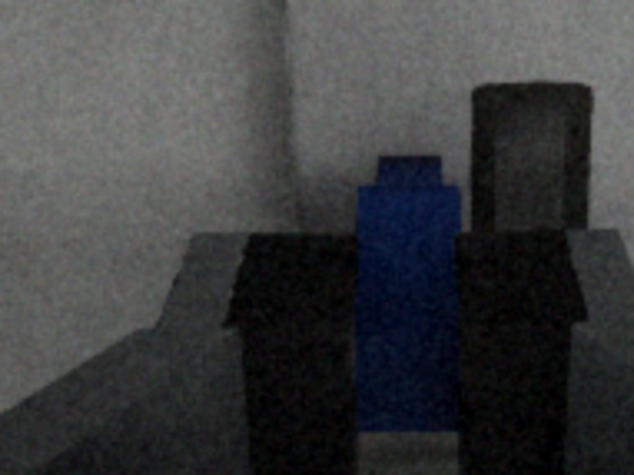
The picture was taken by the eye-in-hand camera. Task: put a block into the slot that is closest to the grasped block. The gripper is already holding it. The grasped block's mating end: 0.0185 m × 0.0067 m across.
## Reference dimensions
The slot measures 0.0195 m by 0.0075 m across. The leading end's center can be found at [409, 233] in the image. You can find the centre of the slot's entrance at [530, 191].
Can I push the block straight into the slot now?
Not yet. Move the block 13.1 mm to the right and 4.0 mm nearer to the camera. Then guide it straight in.

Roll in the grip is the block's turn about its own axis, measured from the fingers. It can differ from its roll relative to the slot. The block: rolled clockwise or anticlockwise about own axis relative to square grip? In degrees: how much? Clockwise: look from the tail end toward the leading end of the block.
clockwise, 1°
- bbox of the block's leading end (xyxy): [377, 154, 441, 308]
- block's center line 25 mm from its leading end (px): [407, 376]
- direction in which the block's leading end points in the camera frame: [-0.01, -0.35, 0.94]

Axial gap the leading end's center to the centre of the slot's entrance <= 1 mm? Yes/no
yes
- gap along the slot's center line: 0.5 mm
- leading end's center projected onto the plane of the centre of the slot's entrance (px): [409, 231]
